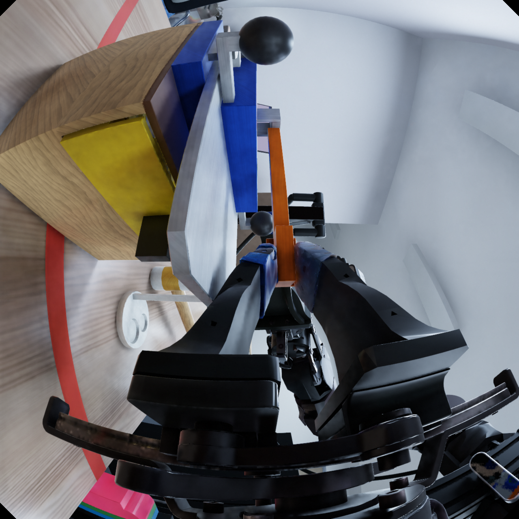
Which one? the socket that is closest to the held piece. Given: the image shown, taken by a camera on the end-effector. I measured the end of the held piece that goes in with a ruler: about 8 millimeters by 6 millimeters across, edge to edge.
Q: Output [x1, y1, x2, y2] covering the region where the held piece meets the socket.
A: [220, 90, 320, 190]
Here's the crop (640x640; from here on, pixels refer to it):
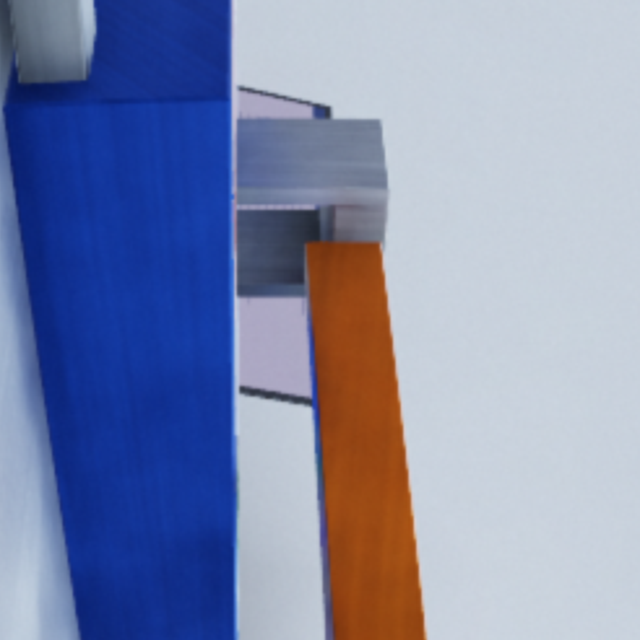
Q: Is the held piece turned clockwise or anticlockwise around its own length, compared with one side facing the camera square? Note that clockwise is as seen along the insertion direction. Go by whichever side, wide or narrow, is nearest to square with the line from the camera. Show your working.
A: Across its leading end, its midline runs from (304,255) to (380,255)
Square to the camera, that would run from (304,258) to (380,253)
So it's rolled about 5° clockwise
Final answer: clockwise
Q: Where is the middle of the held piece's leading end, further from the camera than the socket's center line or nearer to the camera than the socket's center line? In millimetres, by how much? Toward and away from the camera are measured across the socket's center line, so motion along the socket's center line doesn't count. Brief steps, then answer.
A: Leading end at (342,255), socket at (272,243)
Gap along the axis ≈ 3.4 mm
Pushed straight in, it lands at (341,236)
Its miss has a component of 4.3 px nearer to the camera
Scale that way ≈ 7.04 px/mm
Offset = 4.3 / 7.04 = 0.6 mm
Final answer: nearer, 0.6 mm
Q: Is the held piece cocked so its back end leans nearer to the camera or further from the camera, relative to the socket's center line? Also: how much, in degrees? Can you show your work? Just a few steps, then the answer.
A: Leading end at (342,255)
30 mm back along its center line: (359,477)
If it were straight, that would be at (355,449)
The difference has a component of 30.2 px further from the camera
At about 7.14 px/mm, that's 30.2 / 7.14 = 4.2 mm
Its back end leans asin(4.2 / 30) = 8° that way, so its leading end points nearer to the camera
Final answer: further, 8 degrees
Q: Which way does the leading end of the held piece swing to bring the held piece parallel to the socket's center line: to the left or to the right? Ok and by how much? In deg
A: right, 1 degree
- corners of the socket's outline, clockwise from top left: (219,208), (327,208), (324,277), (220,277)
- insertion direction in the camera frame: [-0.01, -0.93, 0.37]
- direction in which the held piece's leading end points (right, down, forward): [-0.03, -0.97, 0.23]
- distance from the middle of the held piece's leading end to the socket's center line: 7.3 mm
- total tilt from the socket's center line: 8 degrees
